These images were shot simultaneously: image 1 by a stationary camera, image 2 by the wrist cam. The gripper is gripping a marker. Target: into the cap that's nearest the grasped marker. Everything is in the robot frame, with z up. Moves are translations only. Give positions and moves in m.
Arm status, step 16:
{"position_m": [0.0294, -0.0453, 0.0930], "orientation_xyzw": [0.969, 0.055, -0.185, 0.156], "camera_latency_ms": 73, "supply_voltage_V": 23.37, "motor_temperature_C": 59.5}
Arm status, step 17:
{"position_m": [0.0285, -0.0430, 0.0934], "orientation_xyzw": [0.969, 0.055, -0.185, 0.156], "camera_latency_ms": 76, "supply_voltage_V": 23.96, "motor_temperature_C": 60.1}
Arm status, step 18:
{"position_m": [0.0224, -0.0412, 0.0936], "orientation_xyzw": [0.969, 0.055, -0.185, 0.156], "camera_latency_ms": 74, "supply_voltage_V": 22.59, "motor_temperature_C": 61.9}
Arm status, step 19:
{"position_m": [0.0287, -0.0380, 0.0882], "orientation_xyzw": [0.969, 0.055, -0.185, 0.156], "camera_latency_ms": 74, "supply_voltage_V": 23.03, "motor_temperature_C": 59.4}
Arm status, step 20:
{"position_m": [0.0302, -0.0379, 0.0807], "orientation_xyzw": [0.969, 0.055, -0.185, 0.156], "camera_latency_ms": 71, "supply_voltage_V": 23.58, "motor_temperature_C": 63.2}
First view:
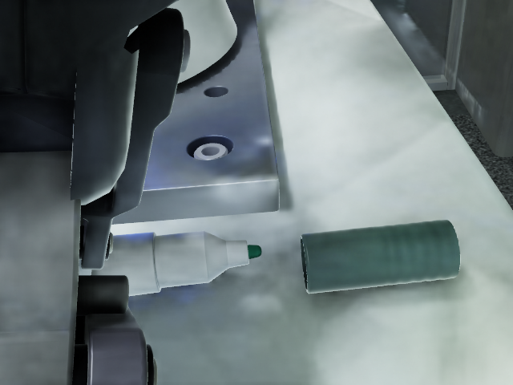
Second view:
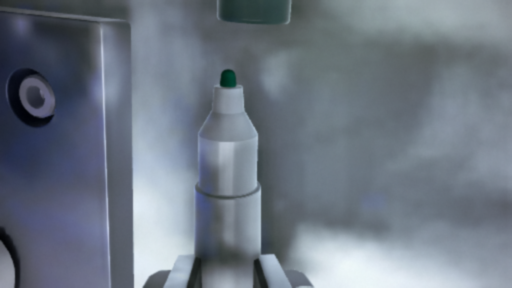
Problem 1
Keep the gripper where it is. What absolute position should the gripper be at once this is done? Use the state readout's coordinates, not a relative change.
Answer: [0.0302, -0.0379, 0.0807]
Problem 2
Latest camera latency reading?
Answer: 71 ms
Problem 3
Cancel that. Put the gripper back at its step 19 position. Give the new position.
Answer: [0.0287, -0.0380, 0.0882]
